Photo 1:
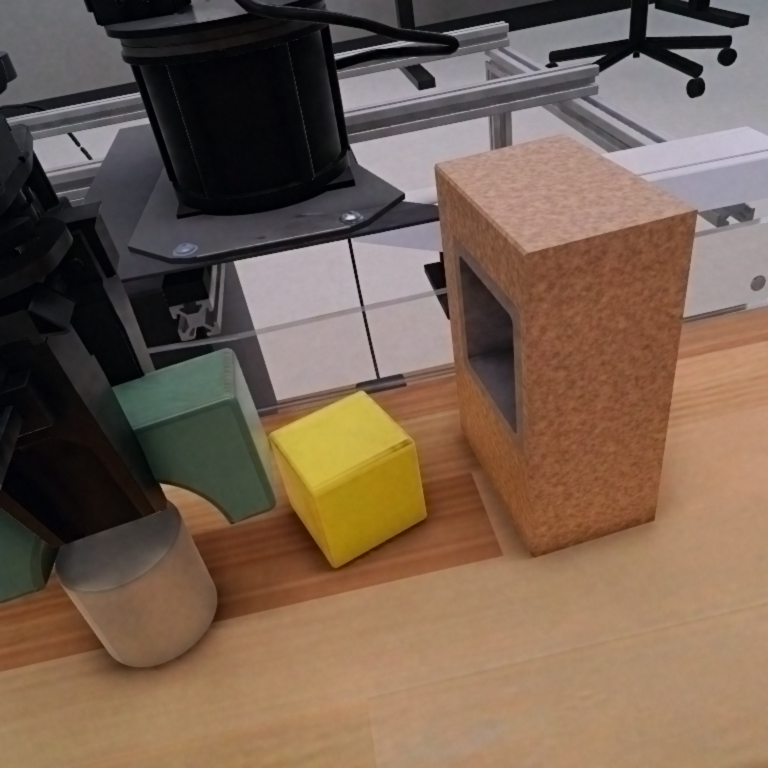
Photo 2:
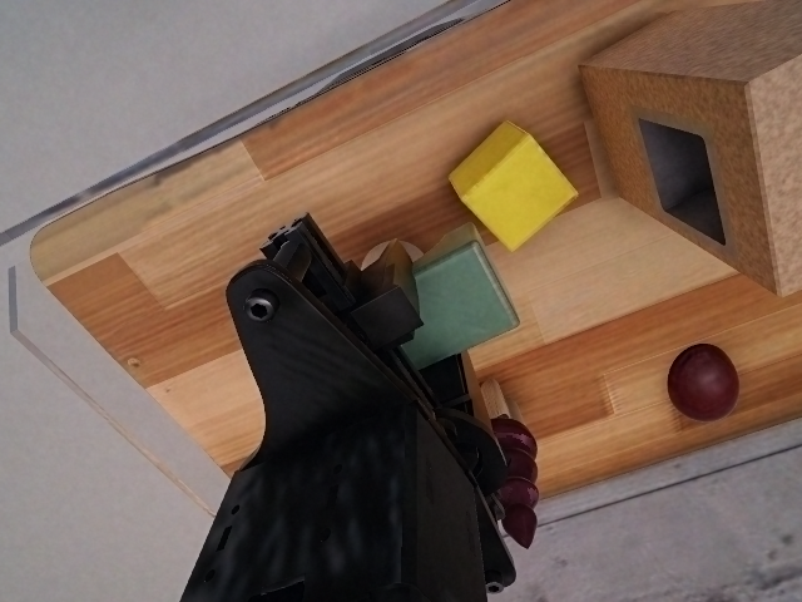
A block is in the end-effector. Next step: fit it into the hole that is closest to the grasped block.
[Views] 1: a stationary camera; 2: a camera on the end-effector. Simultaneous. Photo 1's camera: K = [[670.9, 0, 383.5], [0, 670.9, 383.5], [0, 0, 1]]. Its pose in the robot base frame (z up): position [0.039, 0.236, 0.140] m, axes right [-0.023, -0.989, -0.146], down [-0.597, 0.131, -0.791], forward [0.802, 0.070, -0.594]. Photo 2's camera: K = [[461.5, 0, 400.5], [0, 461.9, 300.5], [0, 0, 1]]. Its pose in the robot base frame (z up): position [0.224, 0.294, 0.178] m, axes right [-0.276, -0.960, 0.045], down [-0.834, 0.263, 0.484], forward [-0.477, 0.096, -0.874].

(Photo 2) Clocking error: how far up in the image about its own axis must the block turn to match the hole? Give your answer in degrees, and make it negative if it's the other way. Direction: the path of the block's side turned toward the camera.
-11
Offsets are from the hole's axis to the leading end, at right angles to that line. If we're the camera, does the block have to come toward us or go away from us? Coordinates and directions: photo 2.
toward us
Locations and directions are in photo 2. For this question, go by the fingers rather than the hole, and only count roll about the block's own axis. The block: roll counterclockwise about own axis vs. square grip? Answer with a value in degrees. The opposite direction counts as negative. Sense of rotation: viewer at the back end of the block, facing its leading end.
9
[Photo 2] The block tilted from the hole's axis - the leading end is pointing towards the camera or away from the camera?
Towards
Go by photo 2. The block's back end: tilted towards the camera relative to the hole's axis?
No
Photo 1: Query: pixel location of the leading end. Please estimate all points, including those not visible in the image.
(255, 423)
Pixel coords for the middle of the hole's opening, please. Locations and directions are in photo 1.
(487, 343)
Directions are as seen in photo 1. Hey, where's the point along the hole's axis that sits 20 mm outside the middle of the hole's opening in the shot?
(405, 365)
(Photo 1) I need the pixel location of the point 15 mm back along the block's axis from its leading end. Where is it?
(190, 444)
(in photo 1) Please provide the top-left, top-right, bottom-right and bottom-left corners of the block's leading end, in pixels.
(232, 344), (270, 445), (279, 510), (235, 395)
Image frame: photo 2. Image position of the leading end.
(495, 269)
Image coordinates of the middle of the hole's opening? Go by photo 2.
(679, 179)
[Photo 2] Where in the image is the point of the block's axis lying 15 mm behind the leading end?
(453, 290)
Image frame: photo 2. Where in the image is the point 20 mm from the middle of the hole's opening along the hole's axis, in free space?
(611, 213)
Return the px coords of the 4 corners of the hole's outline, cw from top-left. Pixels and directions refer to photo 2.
(637, 117), (703, 136), (726, 247), (662, 210)
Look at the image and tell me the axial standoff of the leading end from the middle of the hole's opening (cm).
5.6
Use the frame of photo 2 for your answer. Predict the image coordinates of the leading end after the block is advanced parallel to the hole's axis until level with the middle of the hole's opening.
(673, 180)
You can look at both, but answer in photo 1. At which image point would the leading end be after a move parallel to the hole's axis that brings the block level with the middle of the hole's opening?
(490, 359)
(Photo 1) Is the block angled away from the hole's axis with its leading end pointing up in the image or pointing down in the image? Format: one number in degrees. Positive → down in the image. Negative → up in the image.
-3
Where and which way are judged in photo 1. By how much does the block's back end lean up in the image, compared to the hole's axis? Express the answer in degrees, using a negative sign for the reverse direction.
-3
